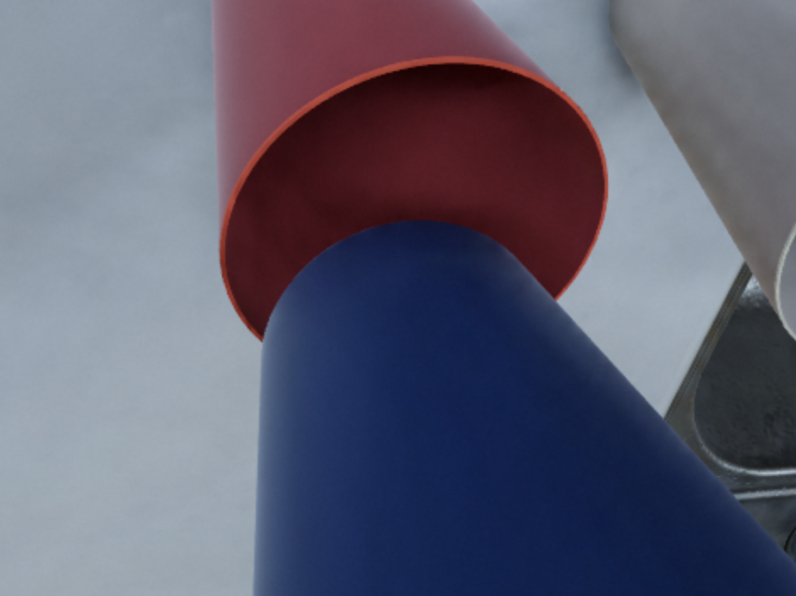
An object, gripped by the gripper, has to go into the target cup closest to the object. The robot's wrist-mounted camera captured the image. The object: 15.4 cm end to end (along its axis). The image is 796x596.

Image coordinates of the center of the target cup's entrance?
(423, 233)

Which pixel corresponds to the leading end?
(404, 342)

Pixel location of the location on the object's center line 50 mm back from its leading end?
(462, 498)

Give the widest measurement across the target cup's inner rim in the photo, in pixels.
391 px

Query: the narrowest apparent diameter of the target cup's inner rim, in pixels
292 px

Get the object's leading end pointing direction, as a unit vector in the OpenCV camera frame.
[-0.27, -0.41, 0.87]

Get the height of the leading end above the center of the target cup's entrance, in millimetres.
24.4 mm

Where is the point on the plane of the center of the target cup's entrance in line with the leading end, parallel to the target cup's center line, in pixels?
(377, 269)

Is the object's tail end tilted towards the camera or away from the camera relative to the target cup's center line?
towards

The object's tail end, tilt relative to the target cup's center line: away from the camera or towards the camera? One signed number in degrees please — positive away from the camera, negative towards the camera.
-12

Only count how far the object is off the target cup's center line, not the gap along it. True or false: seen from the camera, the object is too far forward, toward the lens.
False

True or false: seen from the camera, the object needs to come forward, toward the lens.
True
